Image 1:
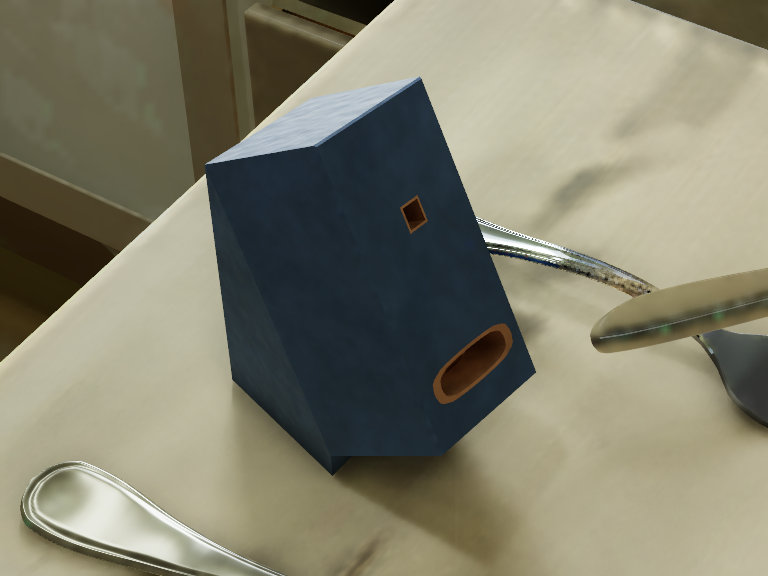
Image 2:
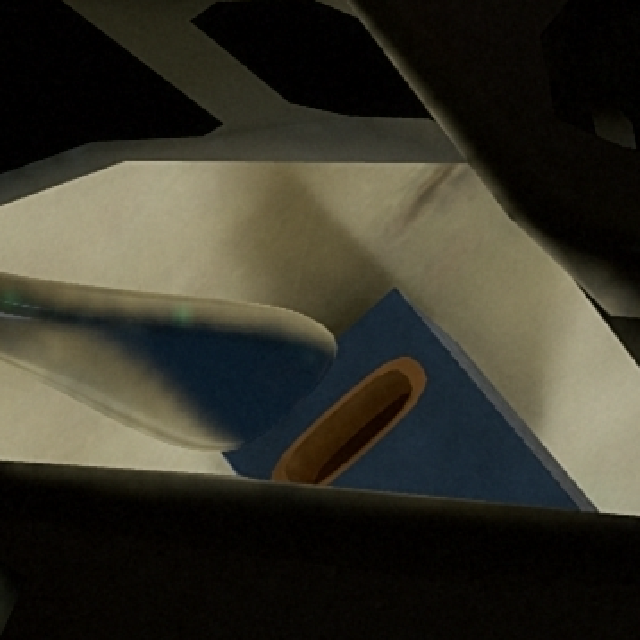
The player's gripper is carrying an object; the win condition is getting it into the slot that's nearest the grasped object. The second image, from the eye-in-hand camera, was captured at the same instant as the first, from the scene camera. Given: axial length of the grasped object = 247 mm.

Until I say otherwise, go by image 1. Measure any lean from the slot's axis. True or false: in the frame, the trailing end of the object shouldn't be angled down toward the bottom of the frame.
False
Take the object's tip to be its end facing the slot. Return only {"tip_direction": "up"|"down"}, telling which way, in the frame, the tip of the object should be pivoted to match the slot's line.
{"tip_direction": "up"}
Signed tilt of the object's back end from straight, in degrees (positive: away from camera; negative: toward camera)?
+3°
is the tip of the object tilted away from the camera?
no
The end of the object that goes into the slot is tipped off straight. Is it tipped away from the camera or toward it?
toward
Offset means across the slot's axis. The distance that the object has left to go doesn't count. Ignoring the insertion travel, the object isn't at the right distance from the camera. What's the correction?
Move it farther from the camera.
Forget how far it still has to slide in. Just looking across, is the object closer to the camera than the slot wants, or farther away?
closer
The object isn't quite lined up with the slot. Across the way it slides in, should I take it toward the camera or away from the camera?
away
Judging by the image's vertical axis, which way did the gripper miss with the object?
Up
